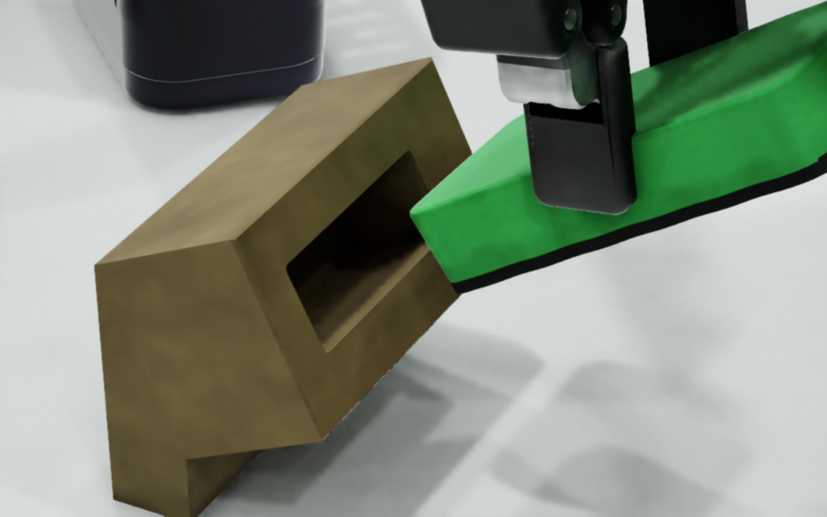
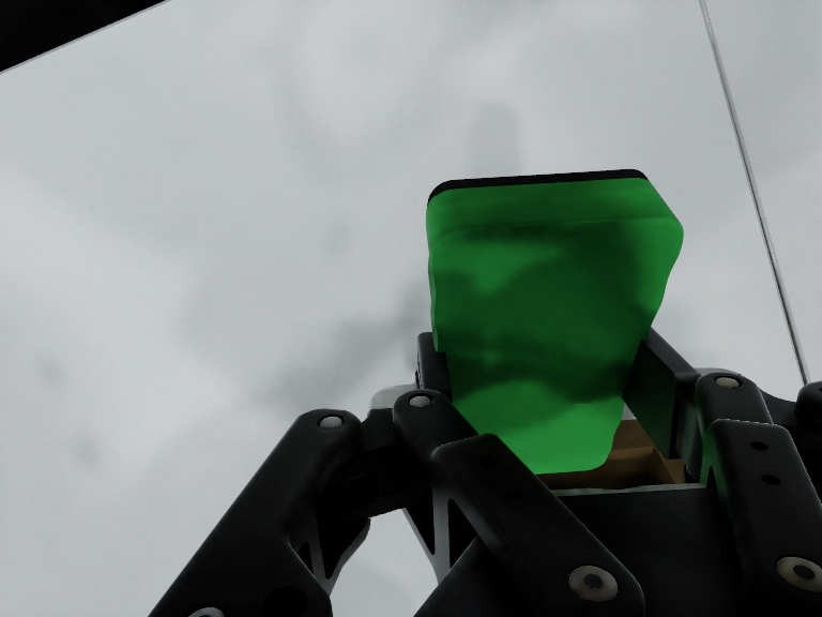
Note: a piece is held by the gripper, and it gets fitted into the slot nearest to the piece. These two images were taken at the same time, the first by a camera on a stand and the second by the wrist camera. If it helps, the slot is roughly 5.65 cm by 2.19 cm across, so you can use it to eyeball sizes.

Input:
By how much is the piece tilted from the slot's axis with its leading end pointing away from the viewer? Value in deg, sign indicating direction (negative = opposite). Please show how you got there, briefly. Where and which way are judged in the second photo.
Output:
If it were straight, the piece would be seen about 40° from end-on
It's seen about 33° from end-on
Its rear end leans 40 - 33 = 7° toward the viewer, so its leading end points away from the viewer
Final answer: 7
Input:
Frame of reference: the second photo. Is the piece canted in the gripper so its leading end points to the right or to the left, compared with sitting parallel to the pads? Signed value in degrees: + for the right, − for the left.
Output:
0
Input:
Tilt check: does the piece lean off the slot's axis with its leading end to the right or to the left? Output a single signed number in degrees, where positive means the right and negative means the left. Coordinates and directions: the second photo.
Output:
-3
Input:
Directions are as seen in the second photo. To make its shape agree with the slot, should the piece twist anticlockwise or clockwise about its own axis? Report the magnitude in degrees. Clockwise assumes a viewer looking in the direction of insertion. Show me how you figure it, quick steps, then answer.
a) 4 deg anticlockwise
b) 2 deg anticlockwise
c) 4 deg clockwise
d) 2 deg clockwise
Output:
Across its leading end, its midline runs from (445, 453) to (587, 444)
Matched to the slot, that would run from (446, 455) to (586, 442)
So it's rolled about 2° clockwise
Final answer: b
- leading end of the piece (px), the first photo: (479, 206)
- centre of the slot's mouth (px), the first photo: (368, 249)
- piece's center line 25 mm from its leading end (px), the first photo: (565, 176)
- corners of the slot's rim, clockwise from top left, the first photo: (284, 266), (410, 148), (446, 233), (325, 356)
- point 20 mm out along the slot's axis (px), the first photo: (442, 236)
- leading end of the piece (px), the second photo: (516, 449)
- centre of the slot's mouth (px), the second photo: (589, 477)
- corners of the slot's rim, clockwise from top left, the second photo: (504, 460), (655, 445), (681, 496), (516, 512)
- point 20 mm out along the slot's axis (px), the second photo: (596, 439)
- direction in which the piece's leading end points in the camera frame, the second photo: [0.05, 0.72, 0.70]
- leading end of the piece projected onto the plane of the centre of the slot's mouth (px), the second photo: (514, 473)
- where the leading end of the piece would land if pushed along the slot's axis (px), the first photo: (431, 215)
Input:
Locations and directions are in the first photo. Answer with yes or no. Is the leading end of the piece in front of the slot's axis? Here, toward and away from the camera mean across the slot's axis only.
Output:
no
